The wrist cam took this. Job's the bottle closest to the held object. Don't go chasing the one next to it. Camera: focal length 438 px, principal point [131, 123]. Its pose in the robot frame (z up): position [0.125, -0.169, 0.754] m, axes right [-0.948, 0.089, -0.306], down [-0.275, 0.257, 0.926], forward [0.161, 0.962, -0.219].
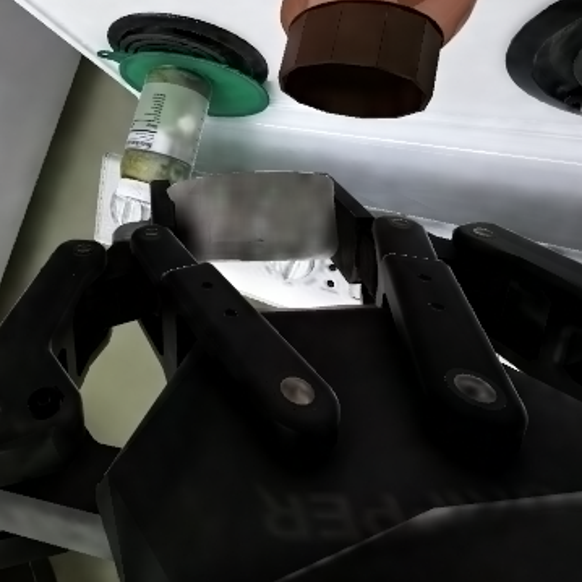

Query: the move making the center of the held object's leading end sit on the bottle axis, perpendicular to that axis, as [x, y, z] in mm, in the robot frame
[-24.7, -3.9, 0.0]
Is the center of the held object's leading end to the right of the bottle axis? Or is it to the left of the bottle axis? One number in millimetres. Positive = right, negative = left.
-25
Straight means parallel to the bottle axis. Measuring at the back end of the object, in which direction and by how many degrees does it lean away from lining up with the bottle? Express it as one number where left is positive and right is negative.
-19°
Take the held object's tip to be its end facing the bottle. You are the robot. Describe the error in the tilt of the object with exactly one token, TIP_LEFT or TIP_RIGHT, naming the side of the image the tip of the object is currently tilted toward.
TIP_LEFT
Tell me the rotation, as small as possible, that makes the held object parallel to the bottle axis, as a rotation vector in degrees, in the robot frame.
[-3, 19, 0]
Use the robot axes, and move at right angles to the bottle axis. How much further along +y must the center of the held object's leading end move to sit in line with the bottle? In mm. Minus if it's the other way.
-4
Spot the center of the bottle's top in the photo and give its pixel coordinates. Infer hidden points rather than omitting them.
[348, 93]
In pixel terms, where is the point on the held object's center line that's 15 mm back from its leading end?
[250, 232]
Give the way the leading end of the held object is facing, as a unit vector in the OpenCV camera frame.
[-0.02, -0.95, 0.31]
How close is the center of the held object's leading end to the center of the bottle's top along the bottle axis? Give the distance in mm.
41 mm
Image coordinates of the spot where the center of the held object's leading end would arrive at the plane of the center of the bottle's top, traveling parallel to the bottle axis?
[274, 78]
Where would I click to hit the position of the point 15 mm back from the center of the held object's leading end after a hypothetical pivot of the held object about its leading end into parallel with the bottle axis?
[234, 229]
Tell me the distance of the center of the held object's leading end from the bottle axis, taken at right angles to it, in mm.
25
